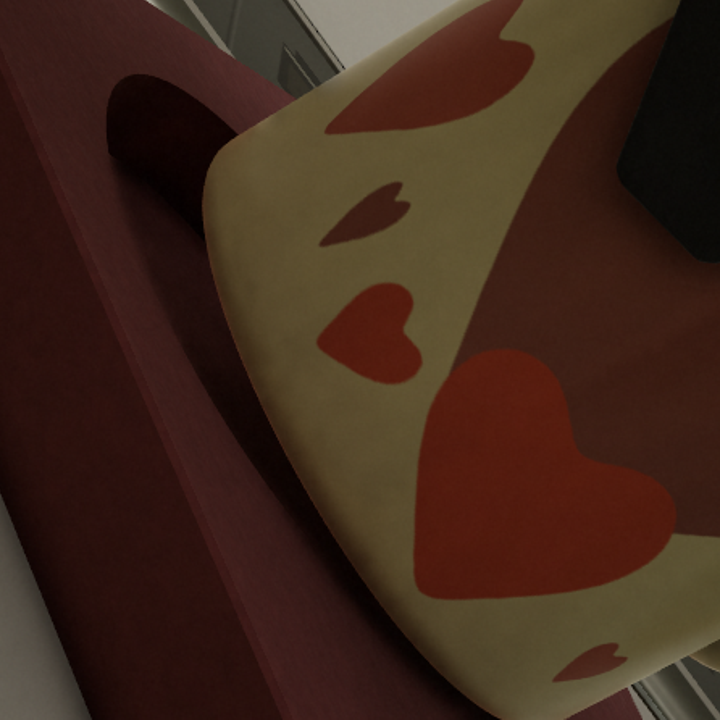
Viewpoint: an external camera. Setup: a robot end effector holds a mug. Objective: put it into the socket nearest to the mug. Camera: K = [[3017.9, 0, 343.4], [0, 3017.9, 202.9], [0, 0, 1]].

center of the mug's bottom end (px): [375, 439]
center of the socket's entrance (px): [307, 358]
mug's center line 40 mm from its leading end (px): [660, 277]
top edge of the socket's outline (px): [134, 74]
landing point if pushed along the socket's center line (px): [362, 447]
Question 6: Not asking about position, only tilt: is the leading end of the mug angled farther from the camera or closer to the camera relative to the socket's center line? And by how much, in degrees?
closer, 1°
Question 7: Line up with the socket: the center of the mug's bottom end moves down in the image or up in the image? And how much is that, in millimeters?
up, 13 mm
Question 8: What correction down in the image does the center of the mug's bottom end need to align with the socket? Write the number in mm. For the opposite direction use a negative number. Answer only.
-13
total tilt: 2°
